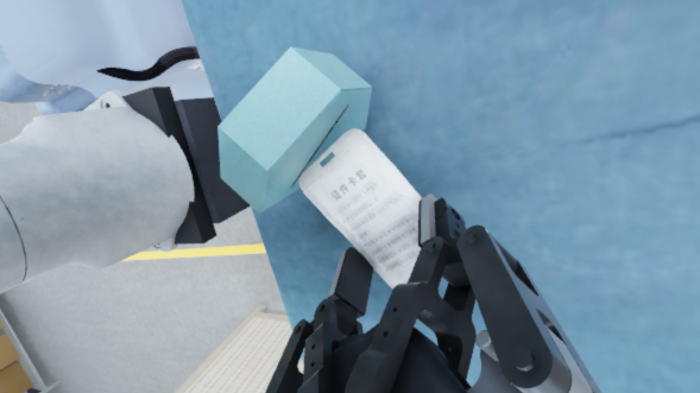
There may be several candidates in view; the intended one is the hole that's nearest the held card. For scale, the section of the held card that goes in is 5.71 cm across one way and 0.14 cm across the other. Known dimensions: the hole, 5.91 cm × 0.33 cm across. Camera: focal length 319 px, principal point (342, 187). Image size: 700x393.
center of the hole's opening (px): (316, 150)
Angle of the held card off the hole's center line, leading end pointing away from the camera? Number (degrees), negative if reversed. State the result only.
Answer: -8
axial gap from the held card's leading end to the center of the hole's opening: 3.8 mm
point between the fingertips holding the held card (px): (394, 237)
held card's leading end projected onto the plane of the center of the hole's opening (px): (316, 150)
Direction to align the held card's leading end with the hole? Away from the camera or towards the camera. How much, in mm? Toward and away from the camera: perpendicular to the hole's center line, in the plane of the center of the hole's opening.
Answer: Unclear from this view: probably between 5.0 mm towards and 9.0 mm away. A closer look or another angle would help.
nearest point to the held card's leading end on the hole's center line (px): (321, 154)
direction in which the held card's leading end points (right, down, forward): [-0.67, -0.74, -0.06]
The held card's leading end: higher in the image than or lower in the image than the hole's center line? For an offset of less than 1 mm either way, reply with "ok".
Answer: ok
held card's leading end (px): (321, 154)
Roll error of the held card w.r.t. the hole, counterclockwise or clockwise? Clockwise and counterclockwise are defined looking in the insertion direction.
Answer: counterclockwise
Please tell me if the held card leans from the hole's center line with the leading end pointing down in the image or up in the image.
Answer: up
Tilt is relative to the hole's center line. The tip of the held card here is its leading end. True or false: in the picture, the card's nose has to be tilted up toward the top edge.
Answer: False
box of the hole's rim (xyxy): [293, 109, 345, 185]
